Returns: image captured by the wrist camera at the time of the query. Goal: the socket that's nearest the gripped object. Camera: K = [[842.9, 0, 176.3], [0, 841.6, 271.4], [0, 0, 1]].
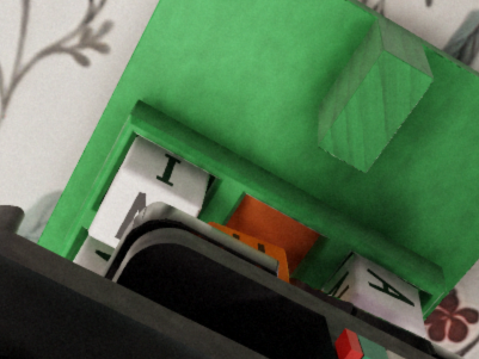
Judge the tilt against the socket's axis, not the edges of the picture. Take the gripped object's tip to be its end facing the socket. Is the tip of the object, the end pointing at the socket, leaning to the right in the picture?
No
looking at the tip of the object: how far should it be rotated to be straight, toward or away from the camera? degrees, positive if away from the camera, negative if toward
-6.0°
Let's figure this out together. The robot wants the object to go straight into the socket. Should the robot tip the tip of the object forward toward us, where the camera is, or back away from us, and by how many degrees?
Forward toward us, 6.0 degrees.
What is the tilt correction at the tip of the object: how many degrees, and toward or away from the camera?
6.0° toward the camera
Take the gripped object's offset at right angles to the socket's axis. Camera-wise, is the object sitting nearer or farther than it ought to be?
farther
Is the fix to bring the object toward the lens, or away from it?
Toward the lens, 1 mm.
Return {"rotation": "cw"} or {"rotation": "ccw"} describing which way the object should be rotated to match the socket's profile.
{"rotation": "cw"}
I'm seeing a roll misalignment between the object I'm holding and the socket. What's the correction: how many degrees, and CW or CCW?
6.7° CW
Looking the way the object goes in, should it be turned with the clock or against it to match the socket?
With it
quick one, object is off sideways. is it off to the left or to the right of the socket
to the left
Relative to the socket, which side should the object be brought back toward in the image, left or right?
Right
